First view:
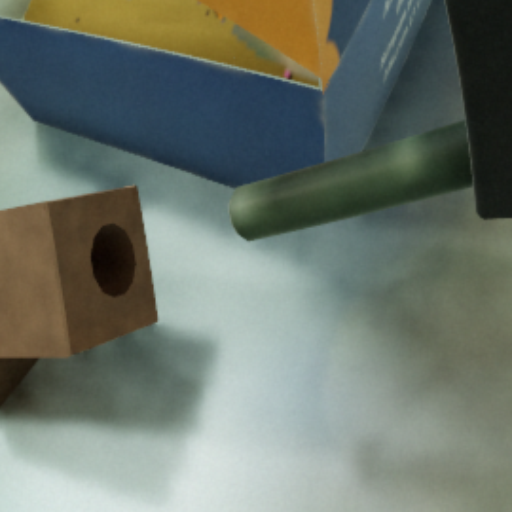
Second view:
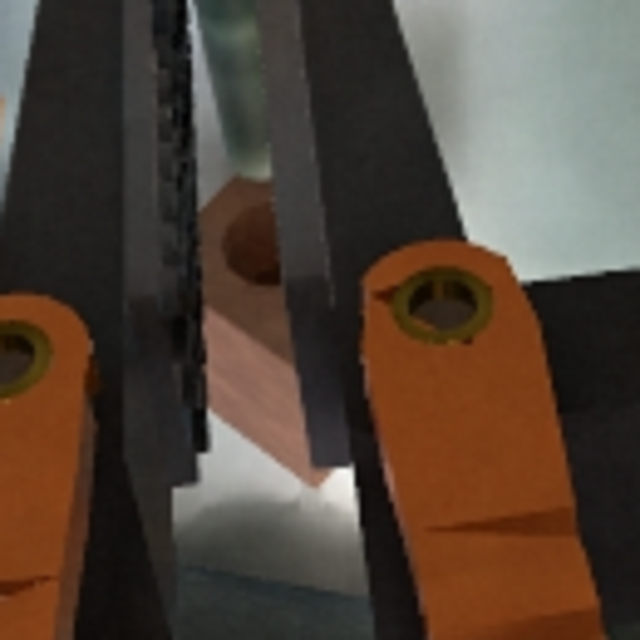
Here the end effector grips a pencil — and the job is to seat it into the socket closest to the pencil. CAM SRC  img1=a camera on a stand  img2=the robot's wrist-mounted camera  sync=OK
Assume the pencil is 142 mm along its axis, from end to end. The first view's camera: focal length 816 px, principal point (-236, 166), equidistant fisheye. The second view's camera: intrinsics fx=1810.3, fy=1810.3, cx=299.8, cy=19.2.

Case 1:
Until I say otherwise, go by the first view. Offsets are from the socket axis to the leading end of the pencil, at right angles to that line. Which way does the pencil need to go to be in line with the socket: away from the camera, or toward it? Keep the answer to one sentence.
It needs to go away from the camera.
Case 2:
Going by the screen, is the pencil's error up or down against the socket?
The error is up on the screen.
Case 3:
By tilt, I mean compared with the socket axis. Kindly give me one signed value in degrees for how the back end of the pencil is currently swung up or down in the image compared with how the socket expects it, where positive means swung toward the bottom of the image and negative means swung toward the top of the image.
-3°
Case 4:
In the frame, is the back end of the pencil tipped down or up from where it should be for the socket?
up
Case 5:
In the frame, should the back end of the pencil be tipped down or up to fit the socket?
down
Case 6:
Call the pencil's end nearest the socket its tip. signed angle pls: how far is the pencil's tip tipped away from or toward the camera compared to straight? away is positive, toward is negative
+2°
